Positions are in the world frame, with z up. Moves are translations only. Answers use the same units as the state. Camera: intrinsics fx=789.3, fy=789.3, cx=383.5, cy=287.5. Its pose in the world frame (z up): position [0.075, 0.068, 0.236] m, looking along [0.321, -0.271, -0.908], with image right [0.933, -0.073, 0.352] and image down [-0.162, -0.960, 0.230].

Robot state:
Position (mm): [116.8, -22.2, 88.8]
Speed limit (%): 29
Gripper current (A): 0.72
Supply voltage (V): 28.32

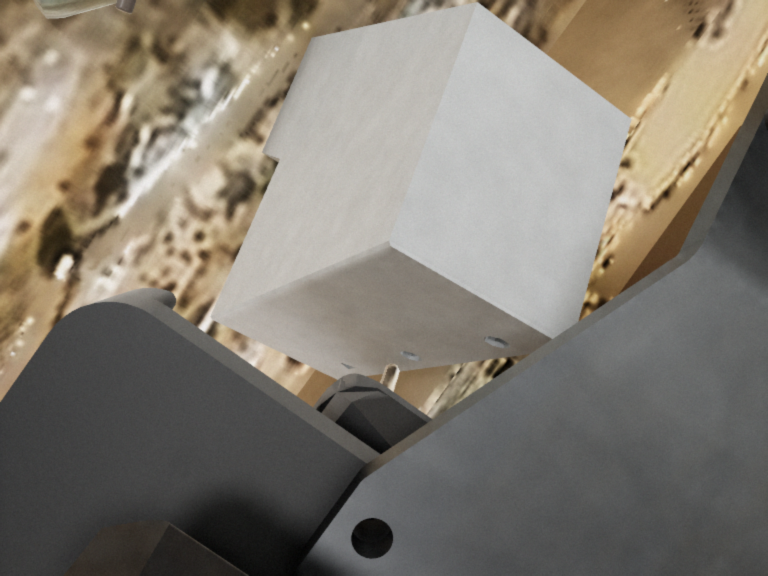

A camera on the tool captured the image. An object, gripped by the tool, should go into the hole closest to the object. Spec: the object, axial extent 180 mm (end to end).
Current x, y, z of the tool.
[116.8, -22.2, 88.8]

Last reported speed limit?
29%

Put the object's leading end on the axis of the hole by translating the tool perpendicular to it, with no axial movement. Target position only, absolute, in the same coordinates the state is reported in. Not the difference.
[117.8, -18.4, 97.0]

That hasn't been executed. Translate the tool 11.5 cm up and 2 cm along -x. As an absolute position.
[96.8, -22.2, 203.8]
